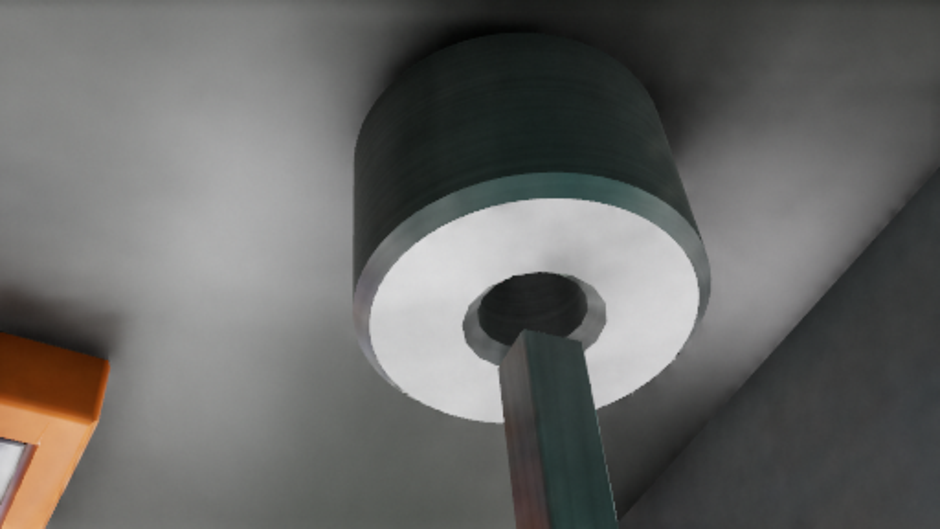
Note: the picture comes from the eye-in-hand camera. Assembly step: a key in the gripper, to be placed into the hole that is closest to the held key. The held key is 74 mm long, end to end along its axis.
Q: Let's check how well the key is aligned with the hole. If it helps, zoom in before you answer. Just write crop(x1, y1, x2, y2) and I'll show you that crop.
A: crop(420, 119, 830, 529)
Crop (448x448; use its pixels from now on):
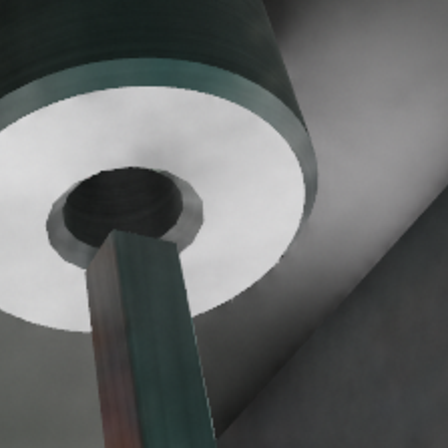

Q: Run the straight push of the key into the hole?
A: Yes. It's lined up and straight, so slide it straight in.
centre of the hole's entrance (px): [125, 222]
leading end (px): [130, 255]
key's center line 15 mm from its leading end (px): [148, 372]
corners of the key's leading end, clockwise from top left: [111, 224], [179, 239], [148, 284], [81, 271]
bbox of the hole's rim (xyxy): [51, 170, 198, 271]
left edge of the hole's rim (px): [51, 234]
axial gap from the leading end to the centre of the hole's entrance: 5.0 mm
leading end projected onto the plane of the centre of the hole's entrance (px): [124, 221]
